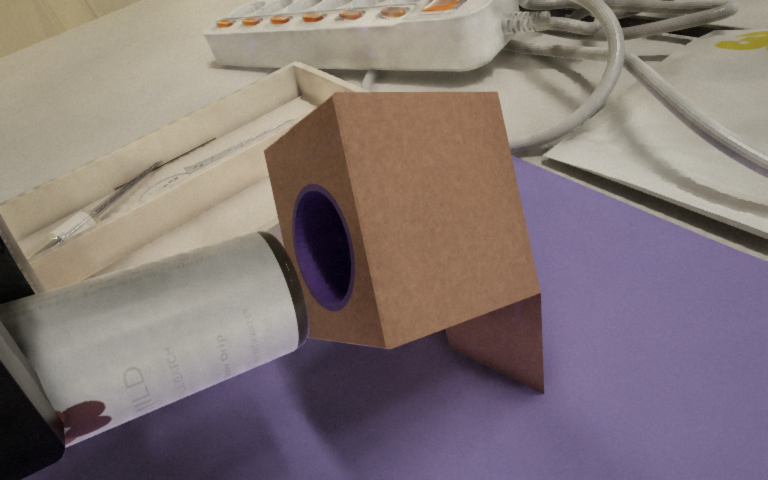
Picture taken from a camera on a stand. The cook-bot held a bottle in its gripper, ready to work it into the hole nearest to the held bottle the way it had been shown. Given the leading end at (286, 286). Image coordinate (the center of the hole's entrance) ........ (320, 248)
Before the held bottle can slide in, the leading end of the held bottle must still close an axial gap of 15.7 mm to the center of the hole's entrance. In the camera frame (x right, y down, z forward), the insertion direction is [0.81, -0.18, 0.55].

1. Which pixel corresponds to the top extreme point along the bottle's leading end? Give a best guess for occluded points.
(267, 229)
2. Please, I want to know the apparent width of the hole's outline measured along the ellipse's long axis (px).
116
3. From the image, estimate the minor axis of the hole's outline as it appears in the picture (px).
52
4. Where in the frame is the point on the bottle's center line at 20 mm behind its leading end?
(179, 324)
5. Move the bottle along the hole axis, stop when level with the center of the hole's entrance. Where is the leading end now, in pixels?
(354, 269)
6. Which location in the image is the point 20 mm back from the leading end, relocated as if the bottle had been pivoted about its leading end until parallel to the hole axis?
(177, 313)
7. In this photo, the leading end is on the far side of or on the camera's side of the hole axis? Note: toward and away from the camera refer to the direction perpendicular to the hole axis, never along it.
camera's side
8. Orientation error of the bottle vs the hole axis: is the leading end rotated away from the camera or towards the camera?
towards
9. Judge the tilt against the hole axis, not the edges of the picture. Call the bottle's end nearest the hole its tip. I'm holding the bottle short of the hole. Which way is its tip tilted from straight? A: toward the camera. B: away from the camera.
A
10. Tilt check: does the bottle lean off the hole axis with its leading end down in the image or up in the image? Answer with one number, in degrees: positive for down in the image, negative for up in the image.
-6
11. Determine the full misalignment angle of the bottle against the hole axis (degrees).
8
